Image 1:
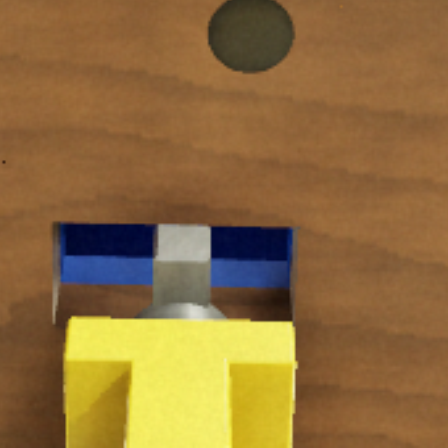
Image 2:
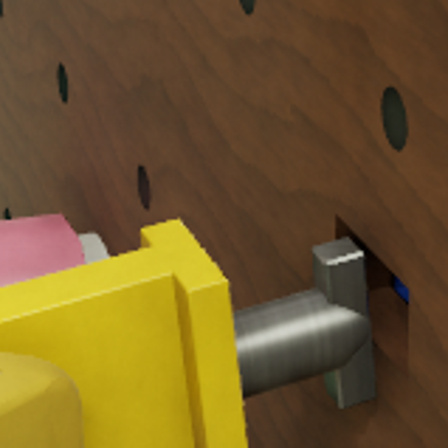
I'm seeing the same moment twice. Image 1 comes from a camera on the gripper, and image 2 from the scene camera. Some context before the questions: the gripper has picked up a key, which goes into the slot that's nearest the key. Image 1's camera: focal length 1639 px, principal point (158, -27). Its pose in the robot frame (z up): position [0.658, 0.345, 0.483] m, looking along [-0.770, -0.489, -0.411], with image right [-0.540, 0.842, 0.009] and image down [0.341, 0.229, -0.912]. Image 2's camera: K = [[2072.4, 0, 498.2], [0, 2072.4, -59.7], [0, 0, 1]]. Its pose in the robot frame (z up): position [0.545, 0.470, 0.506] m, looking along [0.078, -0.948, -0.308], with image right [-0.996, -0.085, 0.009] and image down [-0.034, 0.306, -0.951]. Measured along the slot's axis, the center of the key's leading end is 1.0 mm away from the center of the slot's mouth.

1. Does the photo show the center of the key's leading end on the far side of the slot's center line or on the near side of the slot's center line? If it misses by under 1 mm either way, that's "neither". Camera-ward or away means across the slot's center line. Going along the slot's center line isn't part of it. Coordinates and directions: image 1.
Far side
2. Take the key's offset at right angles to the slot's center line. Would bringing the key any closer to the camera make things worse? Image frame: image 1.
No
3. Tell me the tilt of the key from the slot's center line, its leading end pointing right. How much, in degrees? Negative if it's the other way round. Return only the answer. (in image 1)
0
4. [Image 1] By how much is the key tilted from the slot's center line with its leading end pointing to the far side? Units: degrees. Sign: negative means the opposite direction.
-6
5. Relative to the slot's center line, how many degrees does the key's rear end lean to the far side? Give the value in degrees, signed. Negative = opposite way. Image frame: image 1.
6
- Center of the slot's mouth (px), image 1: (174, 278)
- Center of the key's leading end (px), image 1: (181, 310)
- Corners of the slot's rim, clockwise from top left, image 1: (52, 223), (298, 229), (292, 331), (54, 325)
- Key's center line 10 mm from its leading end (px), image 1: (179, 406)
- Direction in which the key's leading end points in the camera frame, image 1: [0.02, -0.48, 0.88]
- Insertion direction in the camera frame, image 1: [0.03, -0.39, 0.92]
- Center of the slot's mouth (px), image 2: (371, 293)
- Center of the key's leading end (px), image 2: (363, 317)
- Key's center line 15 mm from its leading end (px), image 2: (215, 362)
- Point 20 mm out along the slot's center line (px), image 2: (170, 332)
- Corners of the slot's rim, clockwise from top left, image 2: (336, 214), (409, 291), (408, 377), (336, 295)
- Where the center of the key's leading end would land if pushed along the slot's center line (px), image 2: (373, 315)
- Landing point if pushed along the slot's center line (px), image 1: (181, 302)
